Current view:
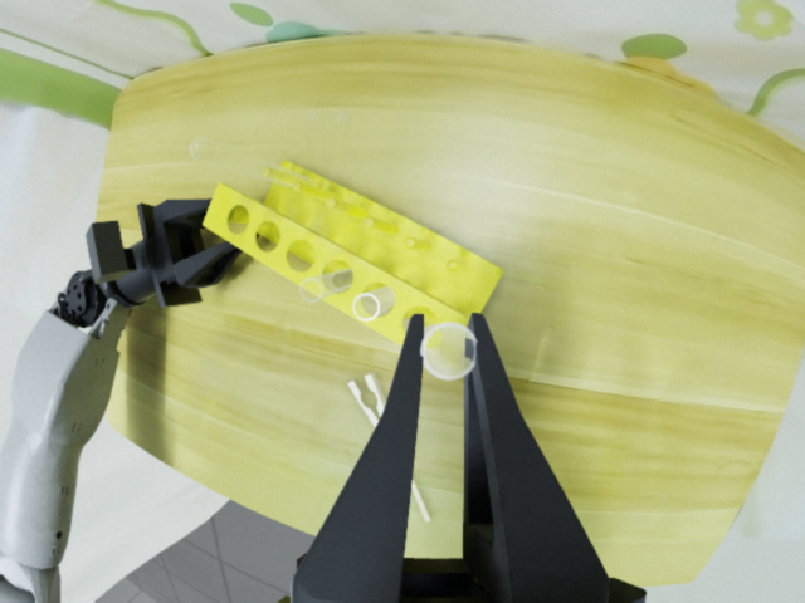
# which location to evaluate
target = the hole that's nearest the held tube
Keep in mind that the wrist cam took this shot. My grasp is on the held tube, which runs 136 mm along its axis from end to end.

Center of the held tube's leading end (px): (430, 336)
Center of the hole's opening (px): (419, 323)
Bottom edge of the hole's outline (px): (419, 341)
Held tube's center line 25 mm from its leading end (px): (432, 337)
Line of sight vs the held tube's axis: 3°
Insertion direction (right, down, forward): [0.21, -0.12, 0.97]
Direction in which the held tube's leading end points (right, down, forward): [0.04, 0.07, 1.00]
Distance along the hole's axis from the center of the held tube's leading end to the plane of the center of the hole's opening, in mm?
Can't tell exactly when looking along the axis: about 1 to 26 mm. A look from the side would settle it.
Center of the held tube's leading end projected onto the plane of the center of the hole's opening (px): (432, 333)
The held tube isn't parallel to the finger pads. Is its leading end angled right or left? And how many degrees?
0°
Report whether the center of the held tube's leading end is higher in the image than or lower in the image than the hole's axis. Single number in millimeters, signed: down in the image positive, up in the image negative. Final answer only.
6
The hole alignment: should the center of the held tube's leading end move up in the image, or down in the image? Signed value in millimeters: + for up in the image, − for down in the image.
6
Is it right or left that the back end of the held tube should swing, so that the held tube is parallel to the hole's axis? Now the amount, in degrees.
10° left
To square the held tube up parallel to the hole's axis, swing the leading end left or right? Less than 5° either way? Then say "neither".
Right
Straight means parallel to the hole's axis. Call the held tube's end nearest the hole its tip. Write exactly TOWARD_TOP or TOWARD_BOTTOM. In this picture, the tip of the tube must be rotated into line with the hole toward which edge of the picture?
TOWARD_TOP
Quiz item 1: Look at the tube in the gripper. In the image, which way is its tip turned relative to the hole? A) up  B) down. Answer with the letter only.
B
